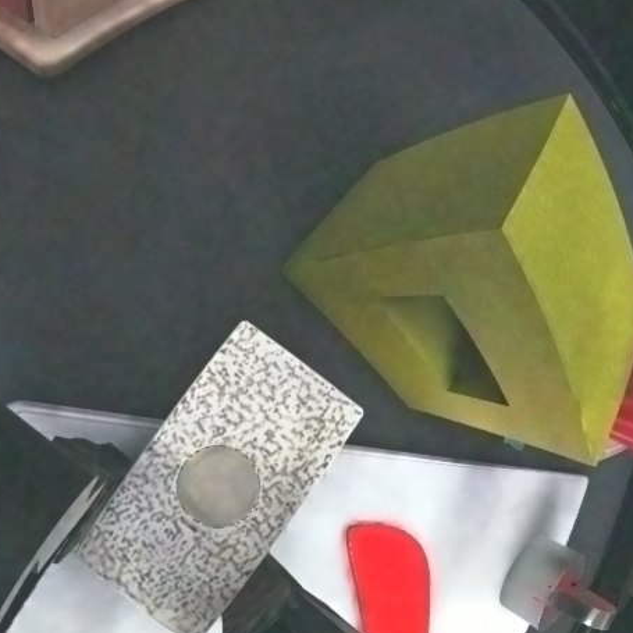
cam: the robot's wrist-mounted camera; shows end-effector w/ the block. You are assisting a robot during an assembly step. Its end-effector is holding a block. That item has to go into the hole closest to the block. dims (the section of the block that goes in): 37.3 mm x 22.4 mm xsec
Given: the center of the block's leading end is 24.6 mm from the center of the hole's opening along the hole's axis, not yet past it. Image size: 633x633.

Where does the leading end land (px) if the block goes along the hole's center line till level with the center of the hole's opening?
(346, 302)

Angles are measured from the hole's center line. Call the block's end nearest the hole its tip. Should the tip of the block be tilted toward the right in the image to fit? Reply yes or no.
yes

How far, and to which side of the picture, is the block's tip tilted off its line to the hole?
2° to the left

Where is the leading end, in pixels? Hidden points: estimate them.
(294, 372)

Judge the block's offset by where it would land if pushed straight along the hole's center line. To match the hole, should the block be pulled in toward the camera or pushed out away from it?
Pulled in

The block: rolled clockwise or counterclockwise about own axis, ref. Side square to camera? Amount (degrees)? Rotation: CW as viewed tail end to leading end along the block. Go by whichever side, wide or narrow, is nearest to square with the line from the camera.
clockwise, 7°

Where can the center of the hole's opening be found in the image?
(445, 352)

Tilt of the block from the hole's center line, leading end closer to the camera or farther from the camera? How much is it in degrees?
farther, 4°

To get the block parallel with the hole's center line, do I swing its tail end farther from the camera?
yes

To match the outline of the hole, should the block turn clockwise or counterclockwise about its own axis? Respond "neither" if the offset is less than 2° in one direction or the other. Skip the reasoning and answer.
clockwise

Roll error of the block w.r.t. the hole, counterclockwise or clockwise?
counterclockwise

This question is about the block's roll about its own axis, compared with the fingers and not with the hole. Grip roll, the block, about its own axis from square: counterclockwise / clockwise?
counterclockwise
